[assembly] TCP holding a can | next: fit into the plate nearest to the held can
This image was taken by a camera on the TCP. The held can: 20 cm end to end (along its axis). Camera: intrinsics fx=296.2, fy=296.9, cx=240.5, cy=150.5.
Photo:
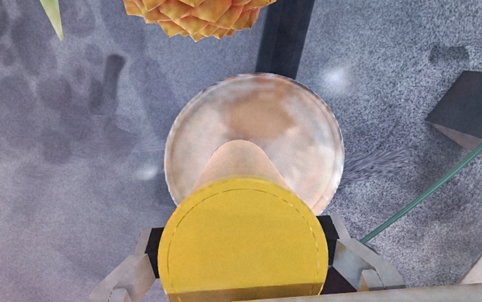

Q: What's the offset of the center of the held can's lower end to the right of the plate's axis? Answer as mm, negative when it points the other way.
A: -17

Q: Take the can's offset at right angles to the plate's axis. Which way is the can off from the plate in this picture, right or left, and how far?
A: Left, 17 mm

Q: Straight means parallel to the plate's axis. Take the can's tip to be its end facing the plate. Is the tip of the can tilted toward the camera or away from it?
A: away

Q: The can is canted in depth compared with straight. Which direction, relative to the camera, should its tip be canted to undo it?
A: Toward the camera
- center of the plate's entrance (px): (254, 166)
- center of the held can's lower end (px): (239, 170)
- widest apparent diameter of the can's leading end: 63 px
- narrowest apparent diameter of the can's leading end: 62 px
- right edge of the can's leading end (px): (270, 165)
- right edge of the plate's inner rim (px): (342, 152)
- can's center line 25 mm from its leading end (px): (239, 175)
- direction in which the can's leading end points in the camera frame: [-0.01, -0.12, 0.99]

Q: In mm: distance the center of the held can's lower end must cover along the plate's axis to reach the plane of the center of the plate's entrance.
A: Hard to tell at this size: about 0 to 16 mm. A closer look would settle it.
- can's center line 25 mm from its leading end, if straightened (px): (240, 179)
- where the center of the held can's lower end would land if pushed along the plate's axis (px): (239, 168)
